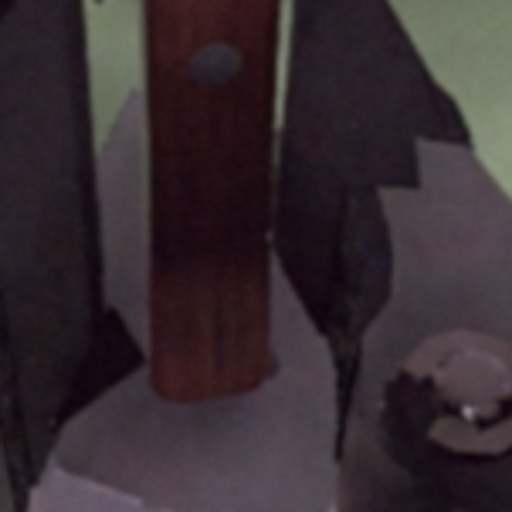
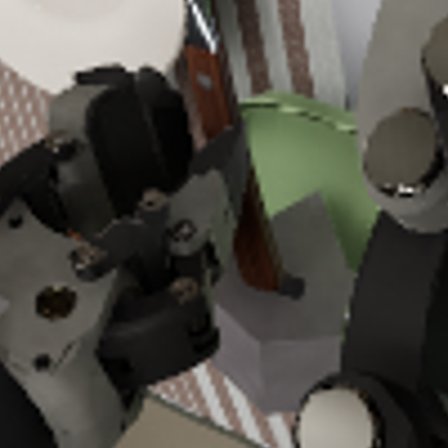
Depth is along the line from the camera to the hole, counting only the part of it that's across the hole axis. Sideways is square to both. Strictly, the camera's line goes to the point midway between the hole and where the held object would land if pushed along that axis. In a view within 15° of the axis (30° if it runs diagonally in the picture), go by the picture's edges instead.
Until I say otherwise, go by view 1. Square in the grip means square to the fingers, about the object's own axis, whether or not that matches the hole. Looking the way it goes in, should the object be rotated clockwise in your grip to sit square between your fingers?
Yes
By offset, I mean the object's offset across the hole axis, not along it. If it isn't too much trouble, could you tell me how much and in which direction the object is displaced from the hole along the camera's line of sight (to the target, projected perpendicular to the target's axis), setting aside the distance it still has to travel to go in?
7.6 mm toward the camera
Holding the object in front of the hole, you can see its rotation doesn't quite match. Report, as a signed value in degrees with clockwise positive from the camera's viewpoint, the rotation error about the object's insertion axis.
+7 degrees
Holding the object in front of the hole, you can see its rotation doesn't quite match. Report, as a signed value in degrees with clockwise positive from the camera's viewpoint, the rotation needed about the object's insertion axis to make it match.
-7 degrees
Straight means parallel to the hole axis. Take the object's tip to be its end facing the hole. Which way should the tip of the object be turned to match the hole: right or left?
Left
